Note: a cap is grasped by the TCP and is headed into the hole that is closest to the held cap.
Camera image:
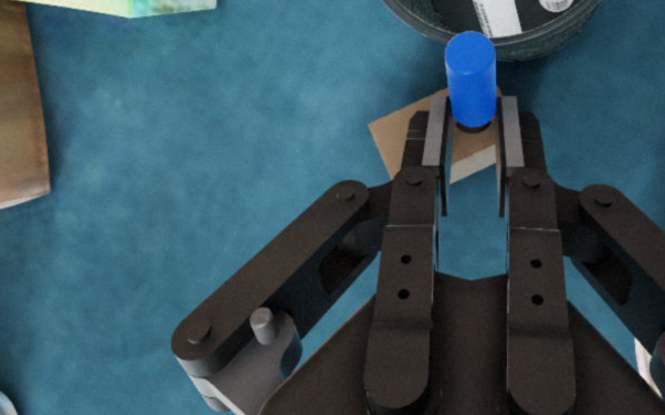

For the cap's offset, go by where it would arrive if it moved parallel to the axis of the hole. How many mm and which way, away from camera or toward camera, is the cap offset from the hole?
6 mm toward the camera.
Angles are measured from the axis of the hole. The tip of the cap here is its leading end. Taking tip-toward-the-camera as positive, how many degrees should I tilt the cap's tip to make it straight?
-4 degrees
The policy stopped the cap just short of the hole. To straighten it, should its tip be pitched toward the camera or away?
Its tip should be pitched away from the camera.
